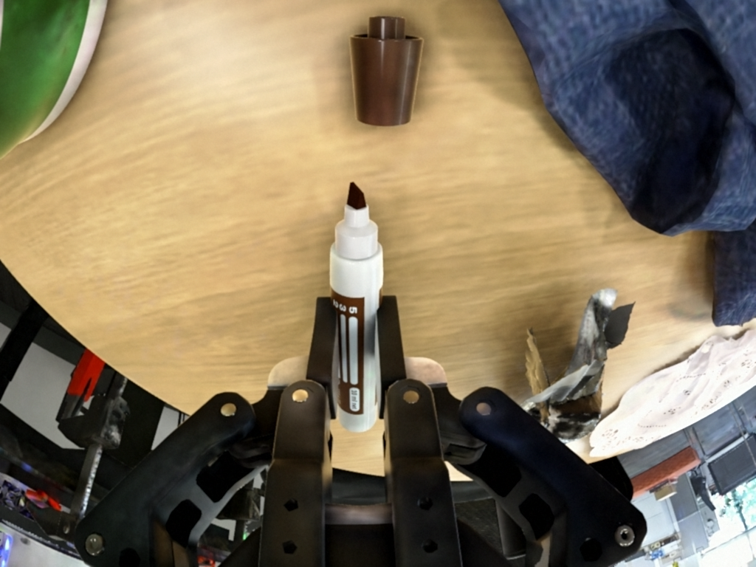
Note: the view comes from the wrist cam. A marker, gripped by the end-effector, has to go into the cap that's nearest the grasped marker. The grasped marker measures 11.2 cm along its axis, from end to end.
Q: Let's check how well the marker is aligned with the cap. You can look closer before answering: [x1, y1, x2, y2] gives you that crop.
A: [230, 10, 460, 240]
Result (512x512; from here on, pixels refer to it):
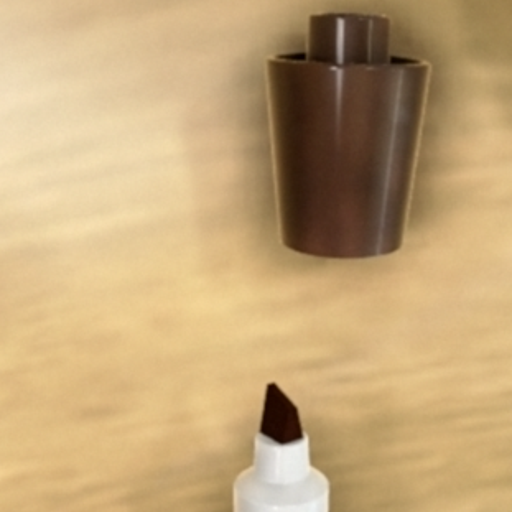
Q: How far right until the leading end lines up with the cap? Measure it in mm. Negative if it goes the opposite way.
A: 7.4
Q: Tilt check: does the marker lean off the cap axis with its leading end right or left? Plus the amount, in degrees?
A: Right, 1°
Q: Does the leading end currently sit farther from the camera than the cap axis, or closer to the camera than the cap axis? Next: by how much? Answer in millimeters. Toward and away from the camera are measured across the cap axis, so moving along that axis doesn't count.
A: Closer, 8.9 mm
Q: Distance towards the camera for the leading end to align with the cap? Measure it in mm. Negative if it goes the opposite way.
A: -8.9
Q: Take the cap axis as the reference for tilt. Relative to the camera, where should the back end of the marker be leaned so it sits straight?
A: Away from the camera
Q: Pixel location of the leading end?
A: (279, 387)
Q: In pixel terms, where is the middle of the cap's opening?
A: (341, 240)
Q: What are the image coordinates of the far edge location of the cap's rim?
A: (340, 225)
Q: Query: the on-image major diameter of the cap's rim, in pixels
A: 113 px
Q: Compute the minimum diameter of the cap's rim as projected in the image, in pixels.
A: 32 px
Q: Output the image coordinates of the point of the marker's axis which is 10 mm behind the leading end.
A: (279, 458)
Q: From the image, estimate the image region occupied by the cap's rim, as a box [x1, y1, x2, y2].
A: [284, 225, 398, 257]
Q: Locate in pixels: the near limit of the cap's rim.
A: (343, 257)
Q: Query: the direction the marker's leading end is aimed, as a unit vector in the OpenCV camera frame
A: [0.04, -0.80, -0.60]
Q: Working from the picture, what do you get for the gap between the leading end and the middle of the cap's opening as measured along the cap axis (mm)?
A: 16.5 mm
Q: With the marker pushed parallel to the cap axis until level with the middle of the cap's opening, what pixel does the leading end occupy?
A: (279, 261)
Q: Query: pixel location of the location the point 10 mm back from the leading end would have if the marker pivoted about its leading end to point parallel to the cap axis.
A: (280, 455)
